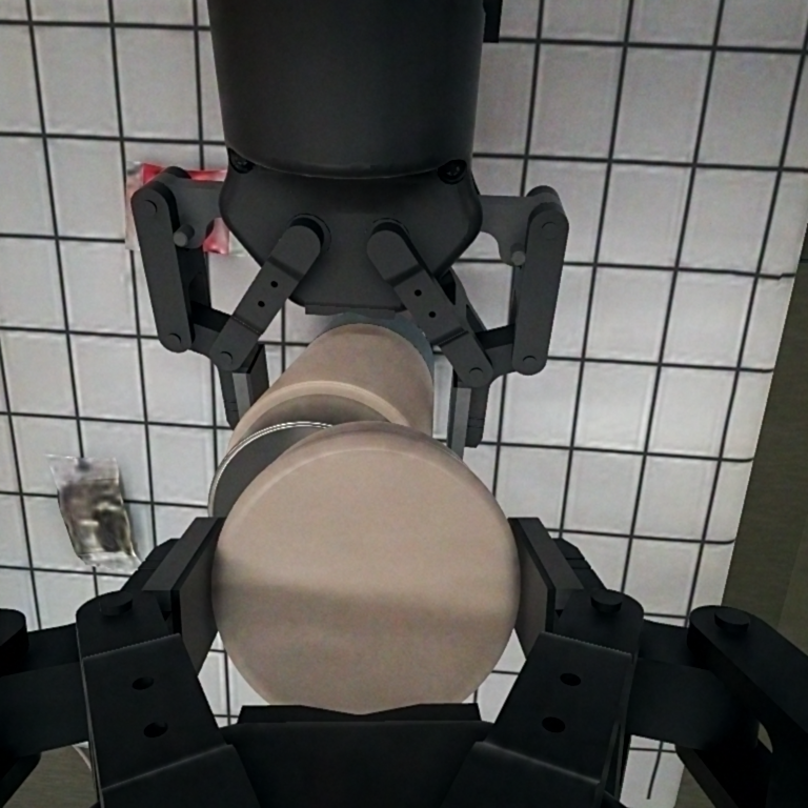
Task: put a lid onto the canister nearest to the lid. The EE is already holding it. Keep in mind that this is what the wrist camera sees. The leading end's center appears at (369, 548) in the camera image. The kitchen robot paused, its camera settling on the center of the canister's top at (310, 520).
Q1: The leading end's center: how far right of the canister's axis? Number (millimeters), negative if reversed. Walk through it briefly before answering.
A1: Leading end at (369, 548), canister at (310, 520)
Gap along the axis ≈ 11.8 mm
Pushed straight on, it lands at (374, 526)
Its miss has a component of 62.5 px right
Scale that way ≈ 3.7 px/mm
Offset = 62.5 / 3.7 = 16.9 mm
=> 16.9
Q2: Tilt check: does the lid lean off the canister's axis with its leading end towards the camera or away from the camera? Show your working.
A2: Leading end at (369, 548)
30 mm back along its center line: (367, 589)
If it were straight, that would be at (353, 622)
The difference has a component of 32.7 px towards the camera
At about 4.14 px/mm, that's 32.7 / 4.14 = 7.9 mm
Its tail end leans asin(7.9 / 30) = 15° that way, so its leading end points away from the camera
=> away
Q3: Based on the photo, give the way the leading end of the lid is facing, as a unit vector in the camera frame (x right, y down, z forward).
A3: [-0.04, -0.05, 1.00]
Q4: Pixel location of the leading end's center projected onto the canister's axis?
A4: (301, 542)
